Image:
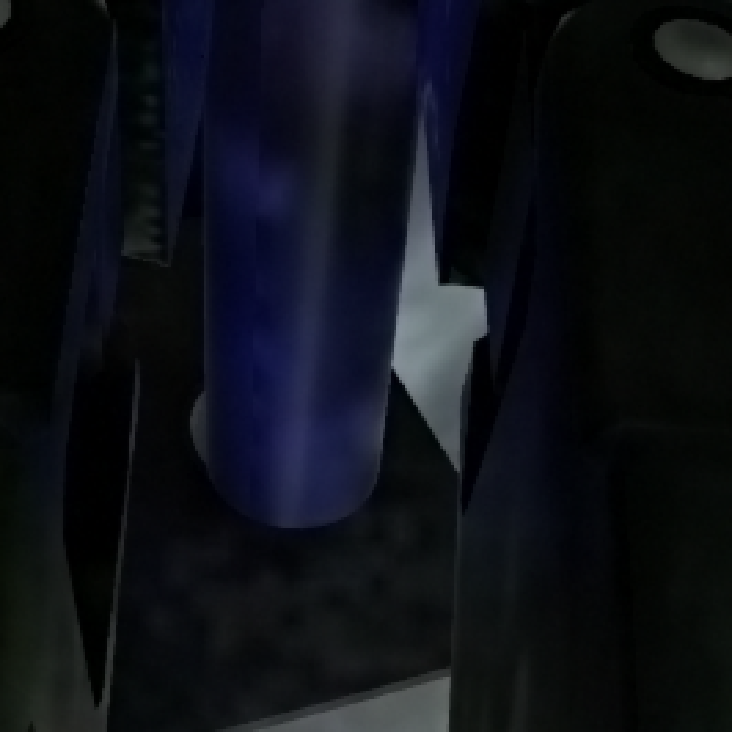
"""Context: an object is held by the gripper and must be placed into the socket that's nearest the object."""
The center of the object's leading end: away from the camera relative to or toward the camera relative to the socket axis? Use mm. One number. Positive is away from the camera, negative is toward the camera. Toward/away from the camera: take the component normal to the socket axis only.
-10.9
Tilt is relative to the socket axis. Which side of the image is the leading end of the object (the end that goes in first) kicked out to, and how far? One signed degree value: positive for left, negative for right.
-9°
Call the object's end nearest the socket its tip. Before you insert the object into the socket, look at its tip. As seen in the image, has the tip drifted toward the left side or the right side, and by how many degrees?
The right side, 9 degrees
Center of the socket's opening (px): [283, 432]
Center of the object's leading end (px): [292, 463]
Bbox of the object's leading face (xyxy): [206, 399, 378, 532]
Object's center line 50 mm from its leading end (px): [303, 36]
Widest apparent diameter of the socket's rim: 187 px
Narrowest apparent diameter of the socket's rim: 135 px
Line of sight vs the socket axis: 44 degrees
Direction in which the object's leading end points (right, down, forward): [-0.03, 0.78, 0.62]
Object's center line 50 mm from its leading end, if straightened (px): [406, 38]
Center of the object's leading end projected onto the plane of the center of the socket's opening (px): [280, 507]
